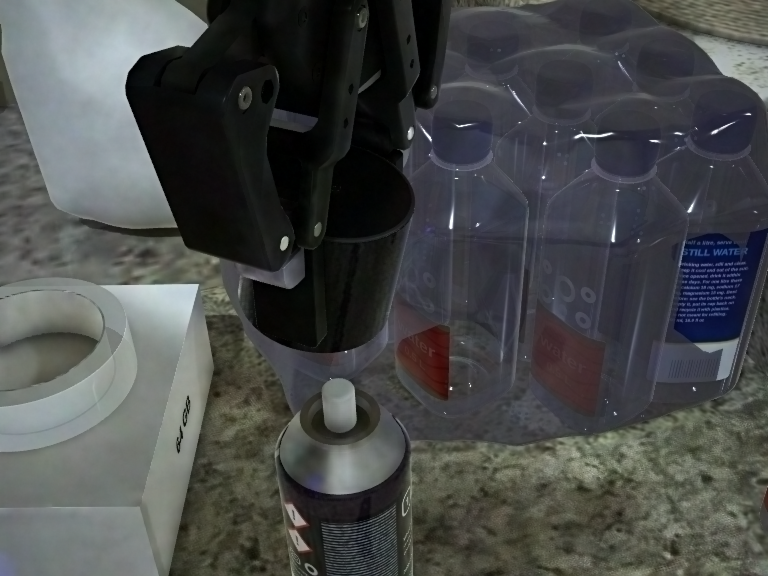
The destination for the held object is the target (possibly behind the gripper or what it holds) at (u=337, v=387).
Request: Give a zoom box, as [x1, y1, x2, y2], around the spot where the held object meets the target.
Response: [180, 210, 460, 490]
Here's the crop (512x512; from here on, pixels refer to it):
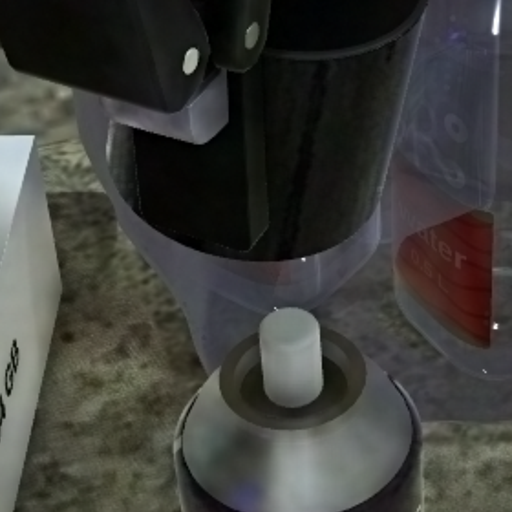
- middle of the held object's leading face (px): [246, 160]
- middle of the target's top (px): [288, 324]
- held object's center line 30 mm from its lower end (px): [268, 37]
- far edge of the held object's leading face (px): [243, 69]
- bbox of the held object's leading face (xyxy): [106, 69, 383, 262]
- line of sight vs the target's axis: 47 degrees
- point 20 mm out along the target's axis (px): [283, 248]
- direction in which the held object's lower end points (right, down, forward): [-0.18, 0.73, 0.66]
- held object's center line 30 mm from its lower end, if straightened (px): [235, 26]
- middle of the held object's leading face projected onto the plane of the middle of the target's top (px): [259, 306]
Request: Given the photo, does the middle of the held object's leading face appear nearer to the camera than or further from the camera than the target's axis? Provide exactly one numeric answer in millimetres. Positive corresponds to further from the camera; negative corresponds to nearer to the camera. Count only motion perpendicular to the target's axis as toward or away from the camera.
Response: 6.1
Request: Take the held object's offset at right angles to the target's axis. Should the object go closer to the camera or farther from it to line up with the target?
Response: Closer
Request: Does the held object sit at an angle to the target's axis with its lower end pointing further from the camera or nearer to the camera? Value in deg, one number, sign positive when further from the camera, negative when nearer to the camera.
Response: 6
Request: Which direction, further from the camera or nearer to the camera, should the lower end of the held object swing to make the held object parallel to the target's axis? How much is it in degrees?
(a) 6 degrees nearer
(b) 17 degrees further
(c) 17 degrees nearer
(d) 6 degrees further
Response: a
